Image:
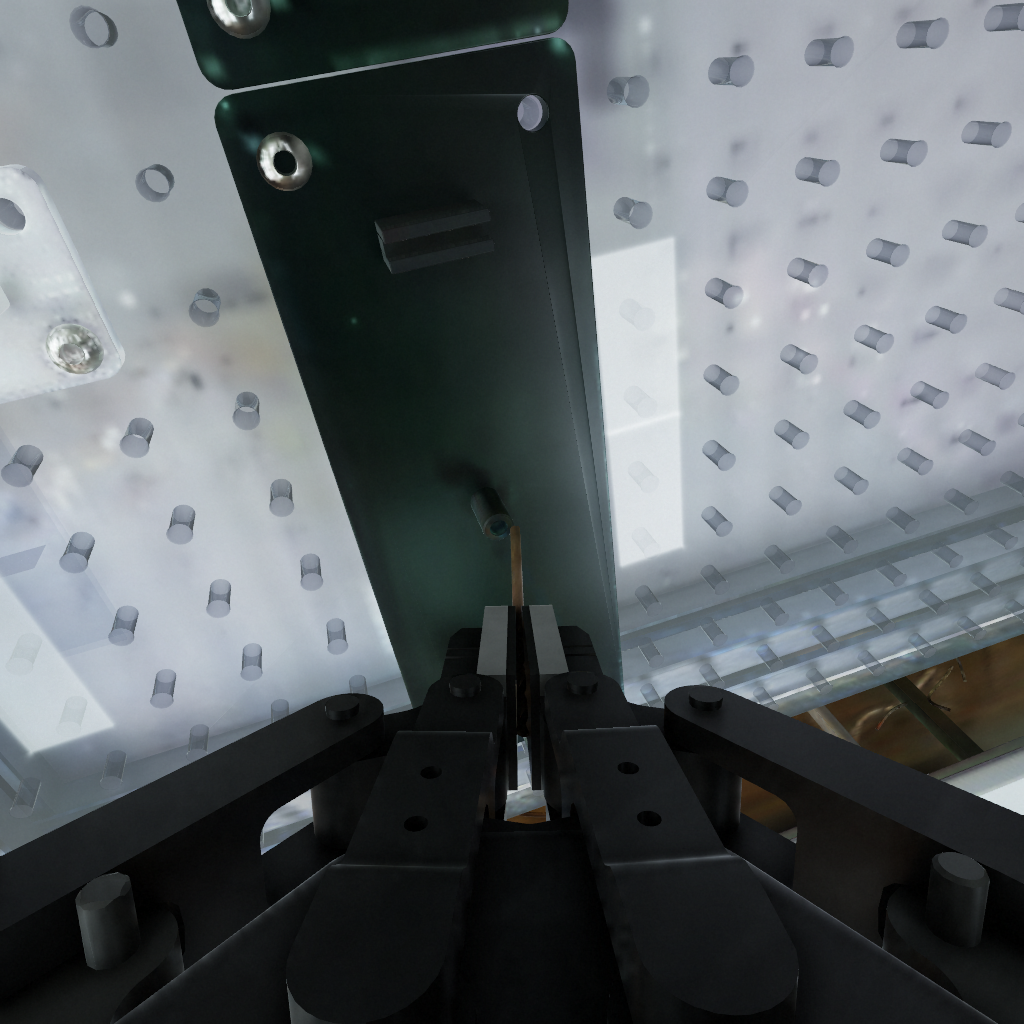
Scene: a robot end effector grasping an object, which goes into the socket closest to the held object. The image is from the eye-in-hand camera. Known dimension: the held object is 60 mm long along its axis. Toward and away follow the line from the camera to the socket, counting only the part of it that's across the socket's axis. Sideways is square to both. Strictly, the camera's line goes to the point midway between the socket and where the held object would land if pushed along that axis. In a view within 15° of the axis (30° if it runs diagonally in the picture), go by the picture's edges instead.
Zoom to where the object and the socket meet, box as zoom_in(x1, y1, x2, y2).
zoom_in(450, 490, 590, 630)
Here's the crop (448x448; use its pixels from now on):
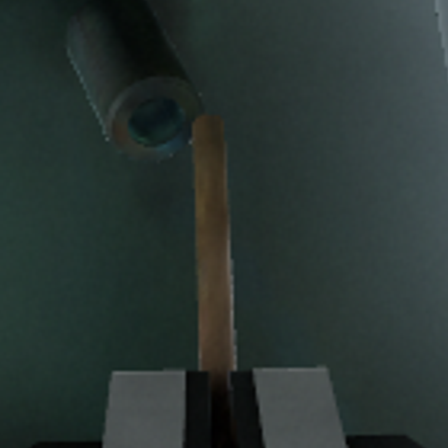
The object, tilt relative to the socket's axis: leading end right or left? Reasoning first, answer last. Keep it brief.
Leading end at (208, 123)
30 mm back along its center line: (219, 405)
If it were straight, that would be at (334, 360)
The difference has a component of 123.5 px left
At about 14.74 px/mm, that's 123.5 / 14.74 = 8.4 mm
Its rear end leans asin(8.4 / 30) = 16° that way, so its leading end points right
Answer: right
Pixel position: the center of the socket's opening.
(156, 122)
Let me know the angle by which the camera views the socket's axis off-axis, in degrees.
36 deg
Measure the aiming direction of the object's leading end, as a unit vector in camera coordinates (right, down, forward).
[-0.02, -0.62, 0.78]
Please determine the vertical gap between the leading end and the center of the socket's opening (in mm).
0.7 mm
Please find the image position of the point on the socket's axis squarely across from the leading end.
(158, 127)
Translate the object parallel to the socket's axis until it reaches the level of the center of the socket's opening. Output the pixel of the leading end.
(206, 119)
